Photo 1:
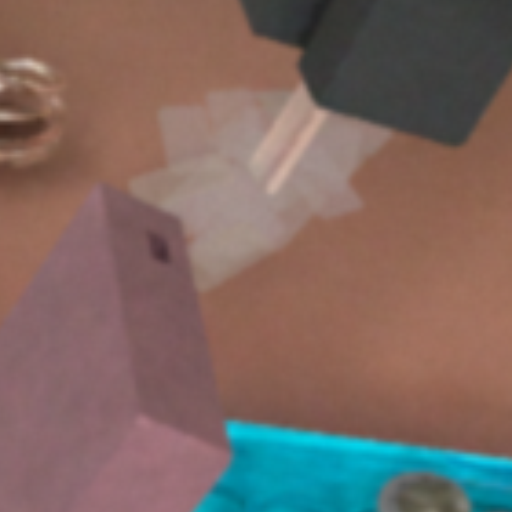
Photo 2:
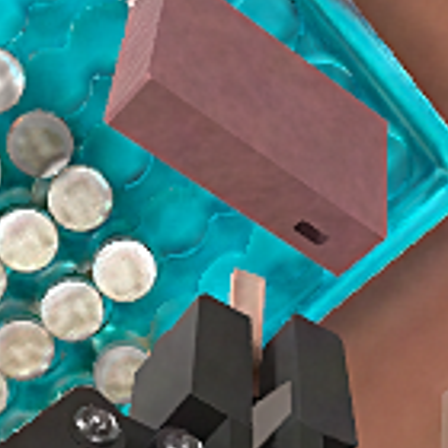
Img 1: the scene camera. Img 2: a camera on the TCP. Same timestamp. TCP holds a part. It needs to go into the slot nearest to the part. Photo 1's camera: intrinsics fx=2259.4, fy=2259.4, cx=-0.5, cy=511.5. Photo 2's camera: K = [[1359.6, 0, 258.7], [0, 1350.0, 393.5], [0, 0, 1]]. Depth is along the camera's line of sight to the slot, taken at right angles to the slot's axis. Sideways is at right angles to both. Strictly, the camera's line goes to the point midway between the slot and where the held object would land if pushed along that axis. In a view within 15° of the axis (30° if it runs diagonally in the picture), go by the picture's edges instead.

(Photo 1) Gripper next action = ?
Tilt the part's back end 2 degrees to the right, pivoting on its leading end. Roll it 16 degrees clockwise, as seen from its back end. Move the part 4.3 mm to the left and 8.2 mm away from the viewer. Then slide it straight in.
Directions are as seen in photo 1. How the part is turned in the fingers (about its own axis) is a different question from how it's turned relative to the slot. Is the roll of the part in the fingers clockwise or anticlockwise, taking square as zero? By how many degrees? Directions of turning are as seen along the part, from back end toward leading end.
Unclear from this view: probably between 10 degrees clockwise and 20 degrees anticlockwise. I'd look again from closer, or from another side.
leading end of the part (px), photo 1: (260, 181)
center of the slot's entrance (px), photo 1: (159, 247)
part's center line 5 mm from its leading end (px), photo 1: (288, 138)
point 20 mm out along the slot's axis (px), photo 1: (269, 90)
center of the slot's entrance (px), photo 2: (311, 233)
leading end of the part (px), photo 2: (248, 276)
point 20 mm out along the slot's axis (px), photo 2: (304, 335)
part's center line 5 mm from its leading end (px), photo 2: (246, 302)
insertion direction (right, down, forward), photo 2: [0.07, -0.74, 0.67]
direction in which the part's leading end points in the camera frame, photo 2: [0.04, -0.72, 0.70]
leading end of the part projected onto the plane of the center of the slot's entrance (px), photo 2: (256, 200)
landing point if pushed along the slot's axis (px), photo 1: (173, 301)
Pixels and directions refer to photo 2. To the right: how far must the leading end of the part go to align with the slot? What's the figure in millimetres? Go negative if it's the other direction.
7.8
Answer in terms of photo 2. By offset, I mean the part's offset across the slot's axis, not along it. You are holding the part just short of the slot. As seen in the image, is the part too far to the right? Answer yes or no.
No
